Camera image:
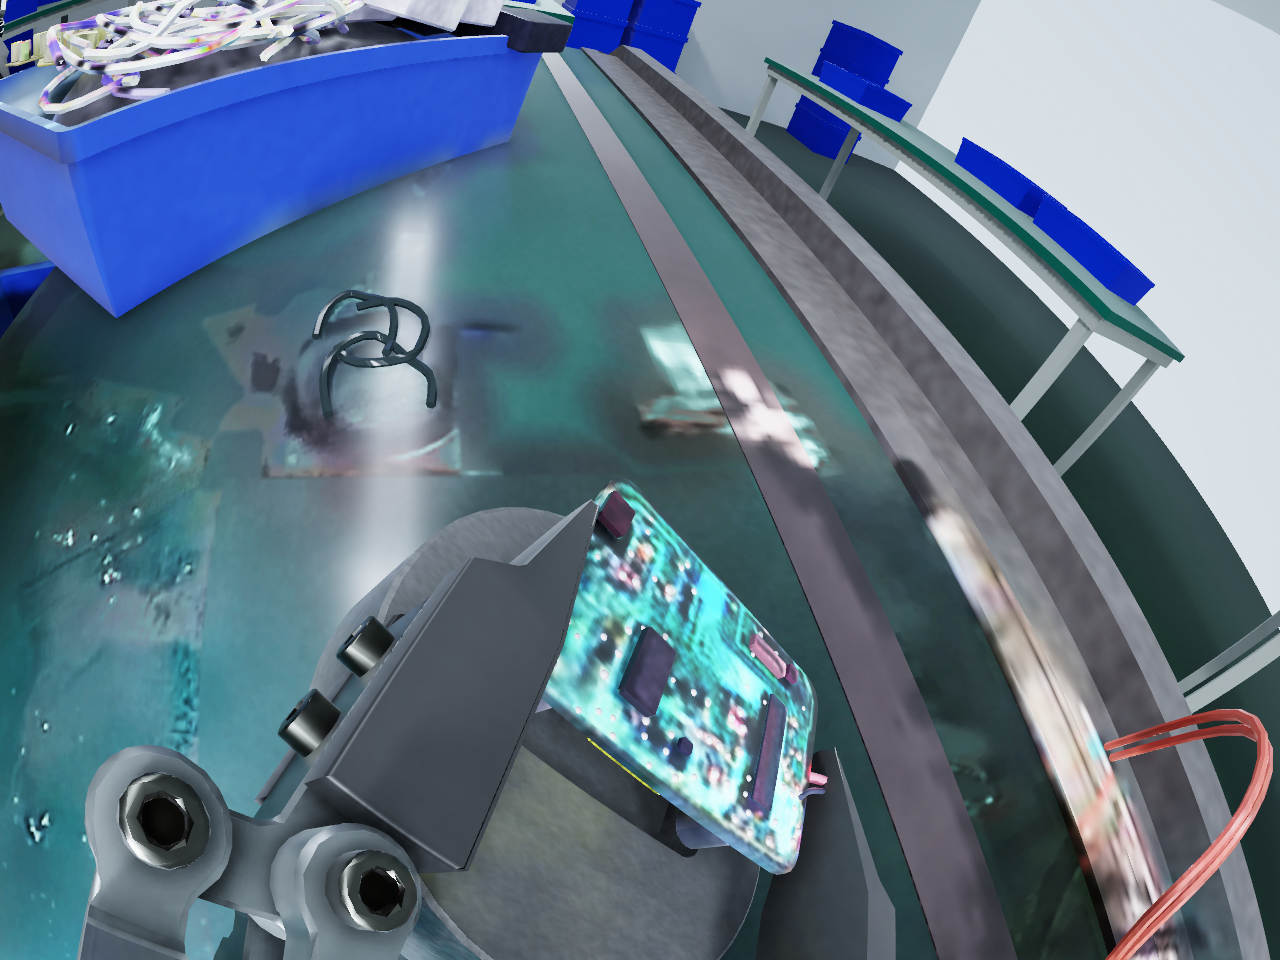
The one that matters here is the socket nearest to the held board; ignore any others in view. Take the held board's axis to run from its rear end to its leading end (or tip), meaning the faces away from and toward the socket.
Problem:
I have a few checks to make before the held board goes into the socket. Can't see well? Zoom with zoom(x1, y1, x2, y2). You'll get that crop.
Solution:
zoom(290, 470, 780, 960)
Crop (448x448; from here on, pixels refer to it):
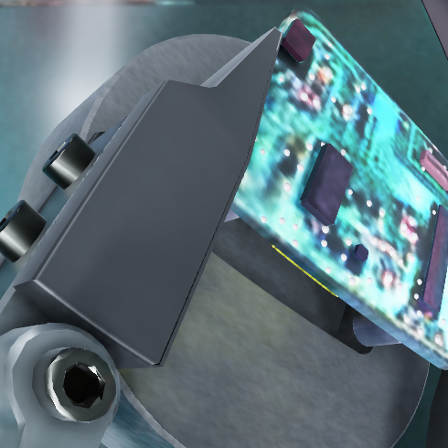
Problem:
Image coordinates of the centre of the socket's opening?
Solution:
(299, 245)
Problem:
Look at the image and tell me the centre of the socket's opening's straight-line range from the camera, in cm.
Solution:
11.8 cm
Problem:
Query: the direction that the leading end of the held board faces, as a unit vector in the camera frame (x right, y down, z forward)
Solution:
[-0.71, 0.45, 0.54]
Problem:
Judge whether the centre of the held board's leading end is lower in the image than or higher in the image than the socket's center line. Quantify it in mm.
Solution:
Higher, 2.6 mm
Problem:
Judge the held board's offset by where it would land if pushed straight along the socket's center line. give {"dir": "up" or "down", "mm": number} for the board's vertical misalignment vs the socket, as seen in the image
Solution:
{"dir": "up", "mm": 2.6}
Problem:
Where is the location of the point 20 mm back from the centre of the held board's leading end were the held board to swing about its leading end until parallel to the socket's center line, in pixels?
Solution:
(386, 195)
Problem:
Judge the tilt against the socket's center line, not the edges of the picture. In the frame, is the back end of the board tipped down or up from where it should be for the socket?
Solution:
down
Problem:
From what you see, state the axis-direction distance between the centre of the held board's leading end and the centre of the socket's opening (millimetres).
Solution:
7.9 mm
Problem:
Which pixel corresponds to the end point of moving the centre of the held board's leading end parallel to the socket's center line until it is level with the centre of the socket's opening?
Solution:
(275, 241)
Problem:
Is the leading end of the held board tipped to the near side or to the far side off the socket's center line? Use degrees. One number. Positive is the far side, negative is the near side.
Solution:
+5.2
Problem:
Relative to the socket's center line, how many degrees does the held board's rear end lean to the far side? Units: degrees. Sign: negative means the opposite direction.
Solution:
-5.2
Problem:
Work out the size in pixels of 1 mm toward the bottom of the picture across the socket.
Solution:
4.6
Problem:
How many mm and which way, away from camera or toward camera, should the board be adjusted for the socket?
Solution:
6.4 mm away from the camera.
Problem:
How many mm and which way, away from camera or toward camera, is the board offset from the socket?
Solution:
6.4 mm toward the camera.
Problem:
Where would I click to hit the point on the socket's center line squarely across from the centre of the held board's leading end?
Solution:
(327, 235)
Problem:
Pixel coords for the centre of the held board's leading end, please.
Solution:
(303, 230)
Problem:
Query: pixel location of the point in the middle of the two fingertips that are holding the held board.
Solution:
(393, 154)
